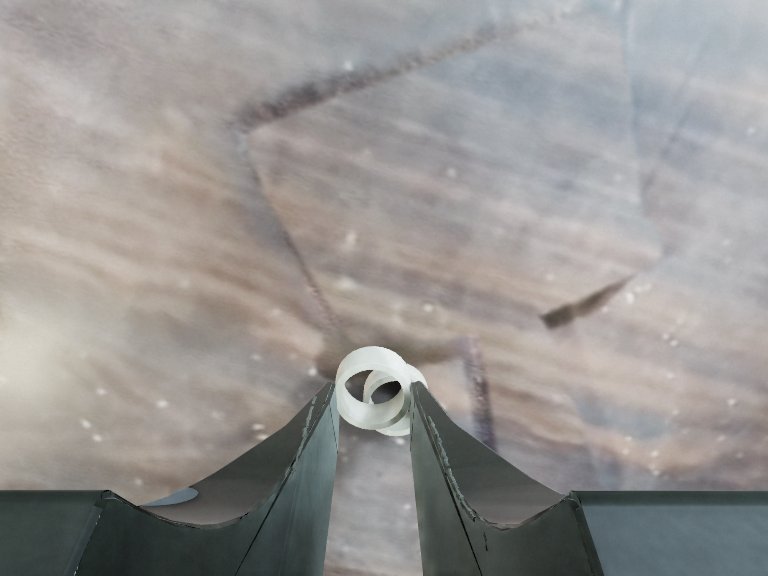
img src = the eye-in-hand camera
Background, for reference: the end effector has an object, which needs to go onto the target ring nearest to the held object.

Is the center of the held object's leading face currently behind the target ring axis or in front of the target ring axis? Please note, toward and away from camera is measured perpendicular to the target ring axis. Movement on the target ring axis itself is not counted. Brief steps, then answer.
Leading end at (373, 378), target ring at (396, 406)
Gap along the axis ≈ 9.6 mm
Pushed straight on, it lands at (374, 365)
Its miss has a component of 40.6 px toward the viewer
Scale that way ≈ 2.98 px/mm
Offset = 40.6 / 2.98 = 13.6 mm
Final answer: In front
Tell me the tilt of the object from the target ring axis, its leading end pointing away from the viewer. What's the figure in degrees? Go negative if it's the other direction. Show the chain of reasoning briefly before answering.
If it were straight, the object would be seen about 25° from end-on
It's seen about 31° from end-on
Its back end leans 31 - 25 = 6° away from the viewer, so its leading end points toward the viewer
Final answer: -6
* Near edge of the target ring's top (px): (396, 374)
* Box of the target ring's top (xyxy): [362, 374, 430, 436]
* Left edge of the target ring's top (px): (361, 405)
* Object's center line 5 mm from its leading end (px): (372, 388)
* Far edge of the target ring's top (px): (395, 437)
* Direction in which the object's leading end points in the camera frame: [0.01, -0.36, 0.93]
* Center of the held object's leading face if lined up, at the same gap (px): (396, 421)
